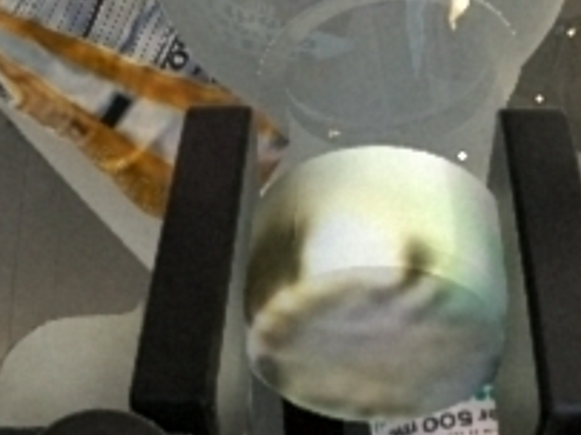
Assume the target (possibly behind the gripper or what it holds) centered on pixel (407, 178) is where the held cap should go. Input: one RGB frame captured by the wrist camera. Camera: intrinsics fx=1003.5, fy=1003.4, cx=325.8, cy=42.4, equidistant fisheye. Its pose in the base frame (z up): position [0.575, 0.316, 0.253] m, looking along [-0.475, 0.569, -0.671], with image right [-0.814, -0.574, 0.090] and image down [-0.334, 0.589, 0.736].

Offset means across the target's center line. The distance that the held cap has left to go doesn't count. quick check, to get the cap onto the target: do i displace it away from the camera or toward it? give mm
toward the camera, 2.6 mm
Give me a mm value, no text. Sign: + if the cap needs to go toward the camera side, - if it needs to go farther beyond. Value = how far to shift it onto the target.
2.6
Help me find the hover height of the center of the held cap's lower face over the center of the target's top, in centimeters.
0.60 cm
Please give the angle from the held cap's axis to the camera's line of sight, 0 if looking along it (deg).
46 deg
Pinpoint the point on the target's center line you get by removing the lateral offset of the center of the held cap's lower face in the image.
(415, 226)
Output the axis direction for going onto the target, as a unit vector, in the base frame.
[0.00, 0.00, -1.00]
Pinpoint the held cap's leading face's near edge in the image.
(364, 146)
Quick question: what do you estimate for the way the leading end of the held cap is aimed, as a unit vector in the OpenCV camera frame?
[0.04, -0.56, 0.82]
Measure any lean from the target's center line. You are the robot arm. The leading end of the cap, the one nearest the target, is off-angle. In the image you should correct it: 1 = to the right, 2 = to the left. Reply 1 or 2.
2
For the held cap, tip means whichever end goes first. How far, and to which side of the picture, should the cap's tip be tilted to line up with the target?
6° to the left
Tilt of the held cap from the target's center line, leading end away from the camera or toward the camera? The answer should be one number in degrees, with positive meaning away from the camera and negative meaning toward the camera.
14
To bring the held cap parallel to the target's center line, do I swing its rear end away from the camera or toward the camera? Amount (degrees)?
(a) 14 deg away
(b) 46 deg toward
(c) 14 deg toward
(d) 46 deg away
a
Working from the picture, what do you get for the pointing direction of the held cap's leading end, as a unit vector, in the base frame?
[-0.24, 0.11, -0.96]
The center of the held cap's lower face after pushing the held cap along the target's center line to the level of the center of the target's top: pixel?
(370, 197)
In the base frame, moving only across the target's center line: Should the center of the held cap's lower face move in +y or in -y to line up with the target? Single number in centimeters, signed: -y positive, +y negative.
0.47
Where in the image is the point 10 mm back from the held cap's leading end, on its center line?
(376, 318)
